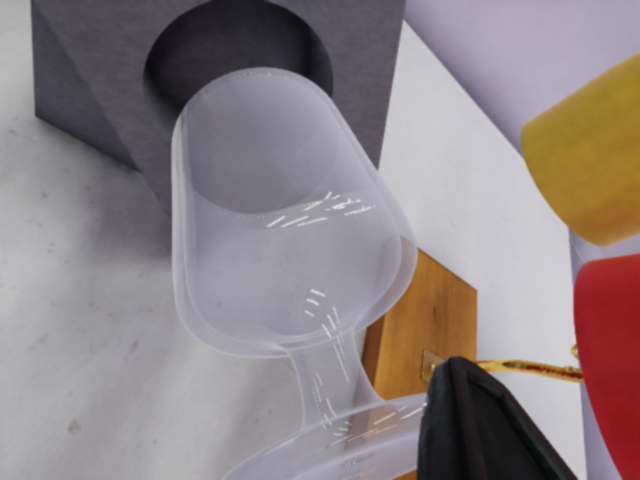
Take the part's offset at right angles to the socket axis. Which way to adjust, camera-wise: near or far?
Near.
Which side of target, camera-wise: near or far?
Far.
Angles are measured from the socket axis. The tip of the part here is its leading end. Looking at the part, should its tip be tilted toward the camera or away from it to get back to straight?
toward
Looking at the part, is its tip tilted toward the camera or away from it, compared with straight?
away
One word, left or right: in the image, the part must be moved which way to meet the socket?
left
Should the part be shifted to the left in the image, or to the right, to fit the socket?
It should be shifted to the left.
